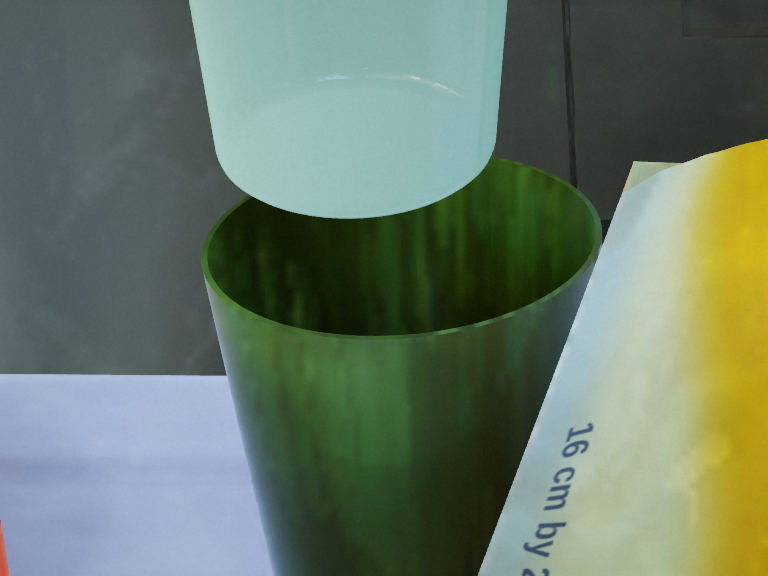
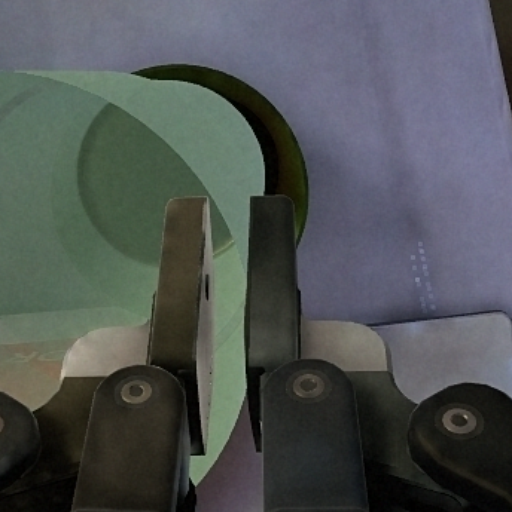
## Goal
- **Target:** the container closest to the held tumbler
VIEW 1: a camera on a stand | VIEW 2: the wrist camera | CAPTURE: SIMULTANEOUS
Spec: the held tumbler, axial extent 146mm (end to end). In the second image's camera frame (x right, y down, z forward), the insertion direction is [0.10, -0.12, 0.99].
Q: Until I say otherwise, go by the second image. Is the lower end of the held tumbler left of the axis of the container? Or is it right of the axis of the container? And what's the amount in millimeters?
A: left, 0.2 mm

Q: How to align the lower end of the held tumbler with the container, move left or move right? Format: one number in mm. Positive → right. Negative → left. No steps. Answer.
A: 0.2

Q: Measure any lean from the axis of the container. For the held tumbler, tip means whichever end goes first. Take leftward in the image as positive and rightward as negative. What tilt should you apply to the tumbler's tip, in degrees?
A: 4°

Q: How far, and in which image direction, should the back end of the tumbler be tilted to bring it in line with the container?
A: 4° to the right

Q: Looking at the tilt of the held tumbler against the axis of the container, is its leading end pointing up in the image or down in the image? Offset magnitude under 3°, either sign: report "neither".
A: up

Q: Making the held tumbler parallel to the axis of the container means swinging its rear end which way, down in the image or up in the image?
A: up

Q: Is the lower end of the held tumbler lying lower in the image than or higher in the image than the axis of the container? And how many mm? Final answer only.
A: higher, 7.6 mm
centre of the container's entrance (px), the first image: x=401, y=239
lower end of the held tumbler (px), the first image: x=356, y=149
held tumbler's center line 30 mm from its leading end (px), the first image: x=349, y=9
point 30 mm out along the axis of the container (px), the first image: x=388, y=98
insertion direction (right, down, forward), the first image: [0.08, 0.88, 0.47]
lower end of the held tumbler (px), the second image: x=171, y=174
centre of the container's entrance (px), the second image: x=178, y=195
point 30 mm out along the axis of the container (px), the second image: x=167, y=205
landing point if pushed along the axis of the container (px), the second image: x=177, y=169
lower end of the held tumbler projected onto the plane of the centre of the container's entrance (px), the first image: x=364, y=236

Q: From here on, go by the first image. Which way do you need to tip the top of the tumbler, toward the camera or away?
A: away
